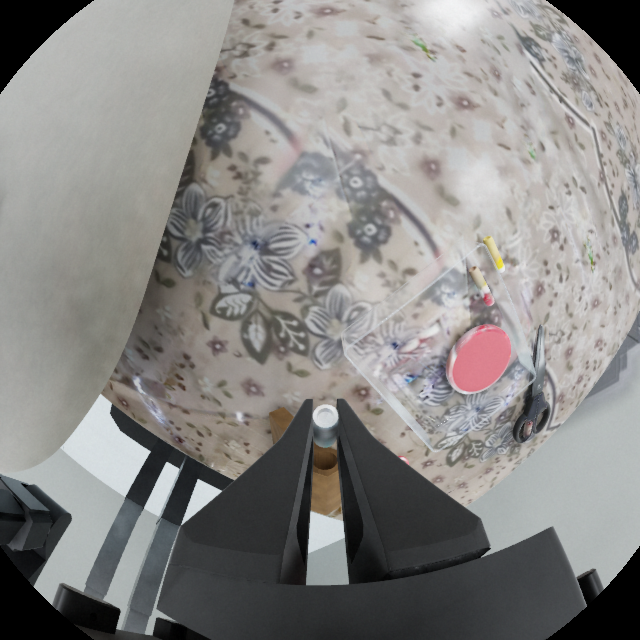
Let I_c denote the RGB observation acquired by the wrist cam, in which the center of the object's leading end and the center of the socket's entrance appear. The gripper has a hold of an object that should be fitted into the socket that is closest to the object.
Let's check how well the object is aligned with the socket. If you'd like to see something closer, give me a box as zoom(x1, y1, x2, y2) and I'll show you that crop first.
zoom(270, 350, 420, 500)
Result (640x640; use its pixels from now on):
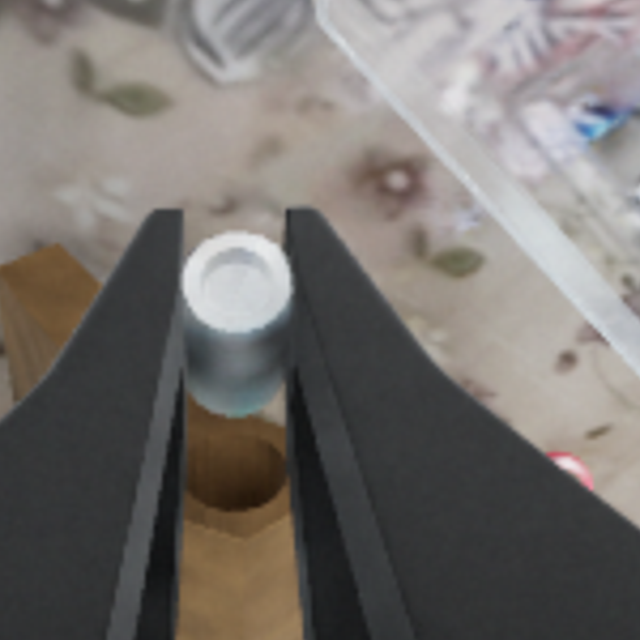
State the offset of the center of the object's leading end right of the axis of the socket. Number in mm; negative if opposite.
-0.3
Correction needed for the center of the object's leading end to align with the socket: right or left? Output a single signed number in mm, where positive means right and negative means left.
0.3
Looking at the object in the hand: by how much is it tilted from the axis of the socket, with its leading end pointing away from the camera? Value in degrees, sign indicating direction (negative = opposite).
28
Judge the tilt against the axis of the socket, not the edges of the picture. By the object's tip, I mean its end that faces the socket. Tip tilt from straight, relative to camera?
28° away from the camera.
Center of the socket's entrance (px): (233, 470)
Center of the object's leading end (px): (233, 372)
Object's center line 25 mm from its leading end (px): (236, 294)
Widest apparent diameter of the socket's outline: 106 px
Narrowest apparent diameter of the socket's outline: 79 px
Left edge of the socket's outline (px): (180, 469)
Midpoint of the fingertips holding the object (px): (233, 255)
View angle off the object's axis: 16°
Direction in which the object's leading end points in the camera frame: [0.01, 0.66, 0.75]
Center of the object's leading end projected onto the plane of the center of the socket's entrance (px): (231, 468)
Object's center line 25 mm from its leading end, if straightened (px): (237, 191)
